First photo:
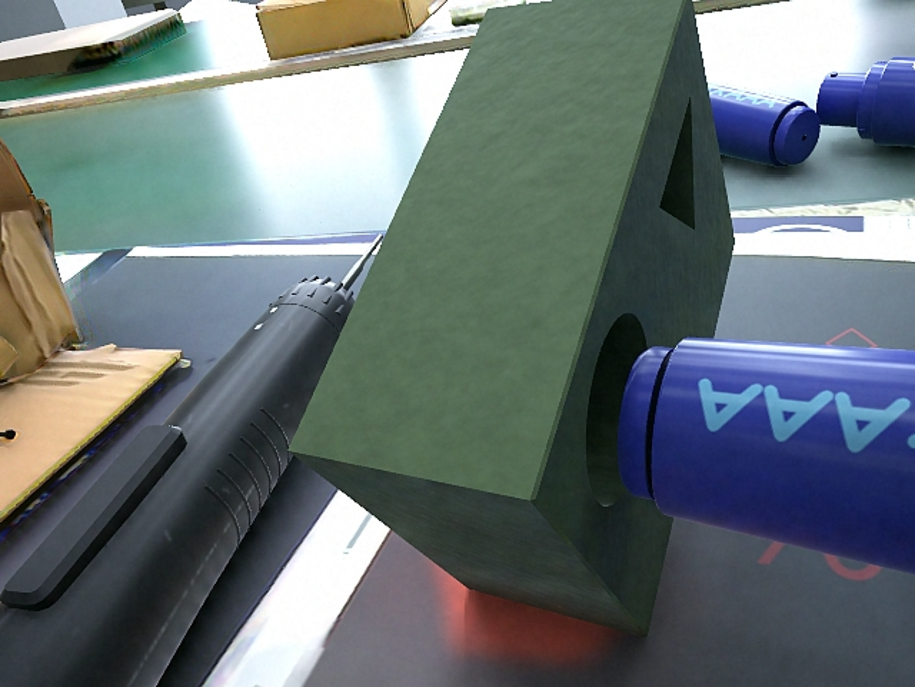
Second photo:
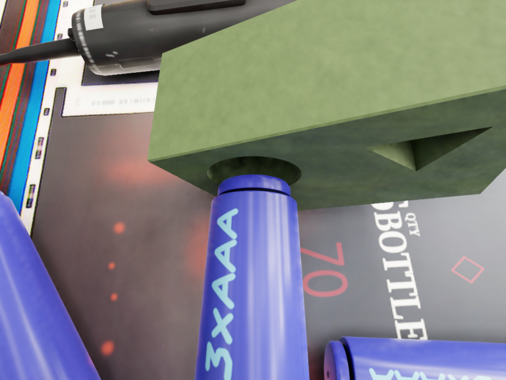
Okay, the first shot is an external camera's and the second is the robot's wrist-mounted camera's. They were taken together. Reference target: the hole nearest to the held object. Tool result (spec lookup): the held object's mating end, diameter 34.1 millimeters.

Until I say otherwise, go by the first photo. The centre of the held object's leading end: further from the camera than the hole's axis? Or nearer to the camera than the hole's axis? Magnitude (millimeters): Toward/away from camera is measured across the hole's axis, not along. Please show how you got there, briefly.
The first photo: leading end at (634, 419), hole at (620, 409)
The second photo: leading end at (254, 183), hole at (254, 176)
Let g be the gap along the axis, d the offset away from the first photo's camera, and s the offset downward in the first photo
s ≈ 1.5 mm
In the first photo it looks 2.7 mm out along the axis: 0.96 g + 0.3 d = 2.7
In the second photo it looks 0.0 mm across the axis (right is positive): 0.75 d - 0.66 s = 0.0
Solving: g = 2.4 mm, d = 1.3 mm
=> 1.3 mm further
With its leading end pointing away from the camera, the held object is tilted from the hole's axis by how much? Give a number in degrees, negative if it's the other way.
0
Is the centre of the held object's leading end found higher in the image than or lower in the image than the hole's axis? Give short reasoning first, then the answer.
Leading end at (634, 419), hole at (620, 409)
Gap along the axis ≈ 2.5 mm
Pushed straight in, it lands at (621, 417)
Its miss has a component of 8.0 px toward the bottom of the picture
Scale that way ≈ 5.39 px/mm
Offset = 8.0 / 5.39 = 1.5 mm
=> Lower
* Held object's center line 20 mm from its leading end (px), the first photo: (747, 436)
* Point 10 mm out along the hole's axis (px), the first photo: (674, 416)
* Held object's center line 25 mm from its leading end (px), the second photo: (253, 249)
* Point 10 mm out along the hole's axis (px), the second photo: (254, 201)
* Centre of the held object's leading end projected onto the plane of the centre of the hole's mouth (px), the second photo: (254, 178)
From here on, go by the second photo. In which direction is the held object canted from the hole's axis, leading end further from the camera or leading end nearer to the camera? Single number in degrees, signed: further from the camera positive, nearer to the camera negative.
0
